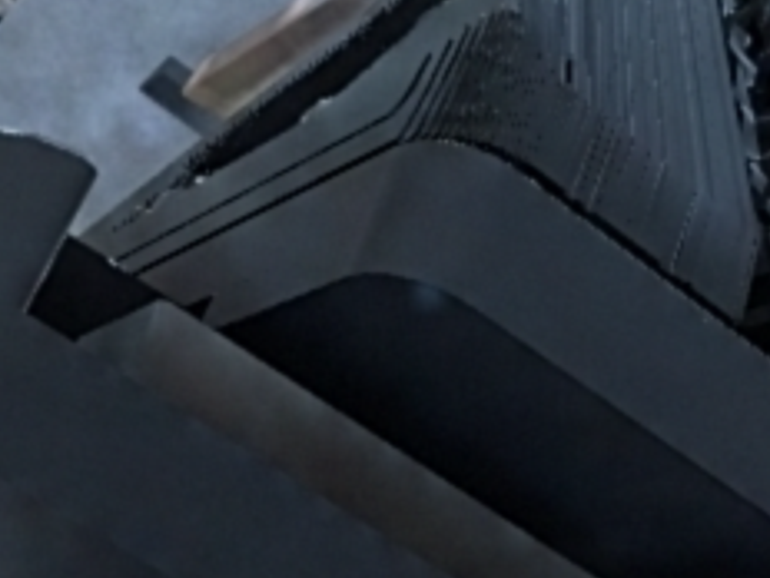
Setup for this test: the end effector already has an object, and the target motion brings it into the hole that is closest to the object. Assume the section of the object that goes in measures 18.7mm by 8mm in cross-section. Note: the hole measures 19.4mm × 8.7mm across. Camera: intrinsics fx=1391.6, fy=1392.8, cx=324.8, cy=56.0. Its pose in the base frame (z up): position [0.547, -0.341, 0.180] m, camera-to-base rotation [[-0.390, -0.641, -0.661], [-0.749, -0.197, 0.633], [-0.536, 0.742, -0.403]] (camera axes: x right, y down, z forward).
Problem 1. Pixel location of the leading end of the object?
(237, 106)
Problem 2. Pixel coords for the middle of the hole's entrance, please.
(196, 103)
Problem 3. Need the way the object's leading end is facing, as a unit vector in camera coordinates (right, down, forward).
[-0.52, 0.30, 0.80]
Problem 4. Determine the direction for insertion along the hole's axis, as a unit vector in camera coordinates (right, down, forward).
[-0.33, 0.25, 0.91]
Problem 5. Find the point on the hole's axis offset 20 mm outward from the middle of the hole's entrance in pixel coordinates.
(227, 75)
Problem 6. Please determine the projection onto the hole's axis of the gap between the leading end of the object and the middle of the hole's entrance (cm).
2.3 cm
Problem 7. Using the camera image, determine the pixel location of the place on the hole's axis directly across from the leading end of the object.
(232, 71)
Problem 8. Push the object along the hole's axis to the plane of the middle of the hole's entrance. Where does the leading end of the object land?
(201, 135)
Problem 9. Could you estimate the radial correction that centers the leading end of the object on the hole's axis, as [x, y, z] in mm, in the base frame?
[3.1, 2.6, -4.1]
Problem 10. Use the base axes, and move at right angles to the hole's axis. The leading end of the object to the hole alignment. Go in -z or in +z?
-z
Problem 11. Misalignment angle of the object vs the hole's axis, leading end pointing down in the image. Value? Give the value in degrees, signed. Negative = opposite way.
4
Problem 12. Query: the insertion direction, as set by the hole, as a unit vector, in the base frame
[-0.63, 0.77, 0.00]
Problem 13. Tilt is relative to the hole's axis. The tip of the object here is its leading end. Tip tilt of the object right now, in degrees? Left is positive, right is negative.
+12°
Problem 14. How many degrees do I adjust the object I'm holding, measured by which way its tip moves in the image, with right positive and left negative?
12°
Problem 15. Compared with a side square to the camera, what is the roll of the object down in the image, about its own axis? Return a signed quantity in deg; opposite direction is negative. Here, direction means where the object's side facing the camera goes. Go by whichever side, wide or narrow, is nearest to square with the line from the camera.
30
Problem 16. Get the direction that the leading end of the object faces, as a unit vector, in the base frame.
[-0.52, 0.84, 0.18]
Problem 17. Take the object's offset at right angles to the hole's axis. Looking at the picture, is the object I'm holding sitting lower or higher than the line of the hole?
lower
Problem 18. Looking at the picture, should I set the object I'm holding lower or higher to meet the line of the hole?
higher
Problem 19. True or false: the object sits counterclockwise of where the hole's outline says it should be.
True.
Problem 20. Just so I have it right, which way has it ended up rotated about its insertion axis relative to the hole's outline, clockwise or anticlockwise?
Anticlockwise
